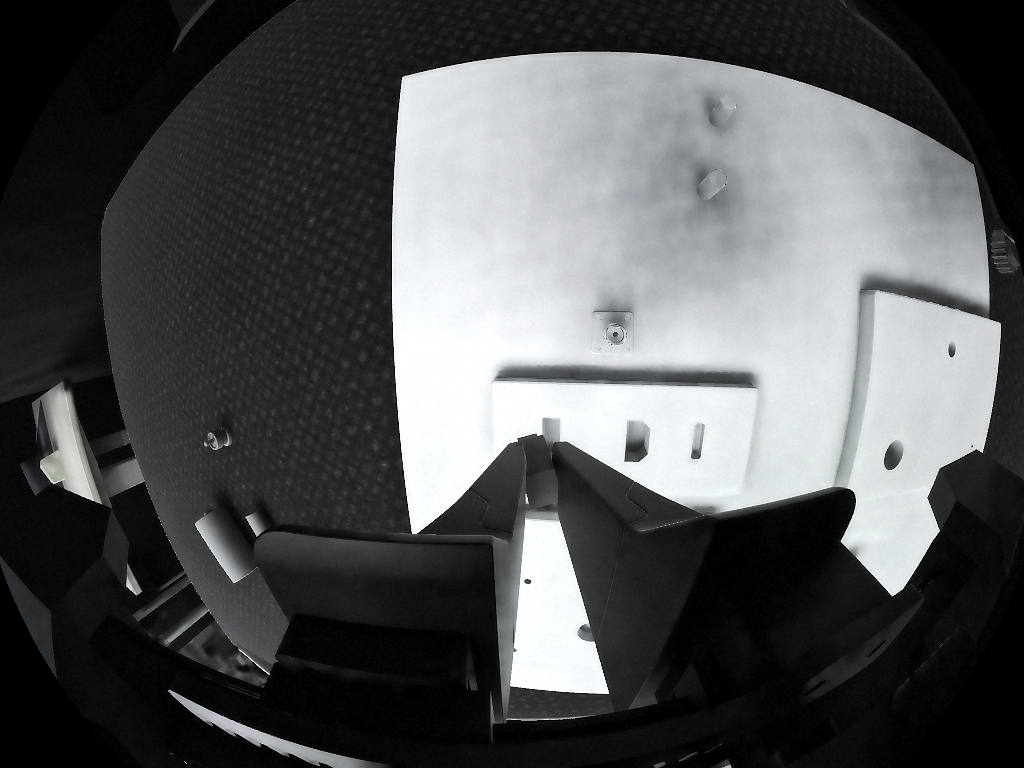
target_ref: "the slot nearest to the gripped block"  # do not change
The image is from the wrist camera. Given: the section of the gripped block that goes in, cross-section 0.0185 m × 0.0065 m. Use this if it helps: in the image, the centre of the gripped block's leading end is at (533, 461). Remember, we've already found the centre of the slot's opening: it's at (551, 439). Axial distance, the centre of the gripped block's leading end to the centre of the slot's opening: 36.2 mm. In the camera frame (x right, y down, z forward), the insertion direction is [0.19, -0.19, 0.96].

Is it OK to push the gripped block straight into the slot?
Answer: Not yet. Tilt the gripped block's rear end 11° to the left and 9° further from the camera, pivoting on its leading end. Roll it 15° clockwise, as seen from its rear end. Shift the gripped block 3.9 mm to the right and 3.8 mm further from the camera. Then guide it straight in.
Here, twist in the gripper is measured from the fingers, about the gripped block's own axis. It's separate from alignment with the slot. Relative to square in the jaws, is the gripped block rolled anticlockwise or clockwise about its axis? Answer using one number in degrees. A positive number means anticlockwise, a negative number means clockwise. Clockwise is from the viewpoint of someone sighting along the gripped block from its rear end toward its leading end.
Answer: 14
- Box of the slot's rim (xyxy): [541, 417, 560, 461]
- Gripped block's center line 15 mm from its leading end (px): (538, 476)
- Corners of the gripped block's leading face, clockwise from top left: (517, 438), (536, 433), (549, 483), (530, 488)
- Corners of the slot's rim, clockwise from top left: (542, 417), (560, 418), (559, 461), (541, 460)
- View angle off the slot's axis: 20°
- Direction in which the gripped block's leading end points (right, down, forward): [-0.04, -0.09, 1.00]
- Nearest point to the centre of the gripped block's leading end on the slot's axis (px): (541, 474)
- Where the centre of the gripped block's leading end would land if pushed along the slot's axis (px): (544, 428)
